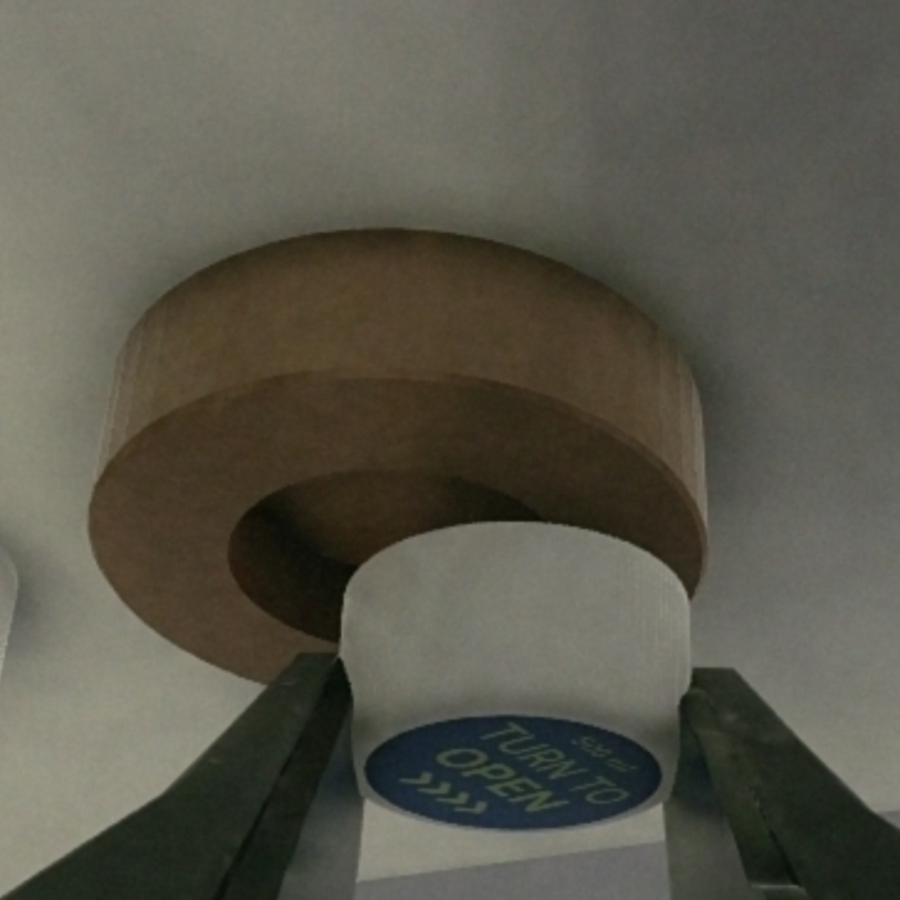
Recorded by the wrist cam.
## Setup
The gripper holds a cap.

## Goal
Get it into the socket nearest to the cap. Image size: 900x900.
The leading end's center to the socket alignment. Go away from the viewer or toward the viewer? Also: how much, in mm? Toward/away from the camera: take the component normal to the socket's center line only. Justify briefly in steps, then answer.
Leading end at [515, 609], socket at [398, 568]
Gap along the axis ≈ 5.8 mm
Pushed straight in, it lands at [516, 553]
Its miss has a component of 20.0 px toward the viewer
Scale that way ≈ 5.95 px/mm
Offset = 20.0 / 5.95 = 3.4 mm
=> Away, 3.4 mm

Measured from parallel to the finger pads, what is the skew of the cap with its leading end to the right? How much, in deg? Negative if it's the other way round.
+1

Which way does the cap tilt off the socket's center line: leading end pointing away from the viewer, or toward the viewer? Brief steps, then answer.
Leading end at [515, 609]
10 mm back along its center line: [513, 712]
If it were straight, that would be at [513, 710]
The difference has a component of 2.6 px away from the viewer
At about 5.45 px/mm, that's 2.6 / 5.45 = 0.5 mm
Its tail end leans asin(0.5 / 10) = 3° that way, so its leading end points toward the viewer
=> Toward
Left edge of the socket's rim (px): [228, 561]
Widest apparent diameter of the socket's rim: 341 px
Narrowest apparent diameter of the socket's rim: 182 px
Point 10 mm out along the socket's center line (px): [393, 664]
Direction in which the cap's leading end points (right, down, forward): [0.03, -0.89, 0.46]
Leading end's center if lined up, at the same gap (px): [395, 623]
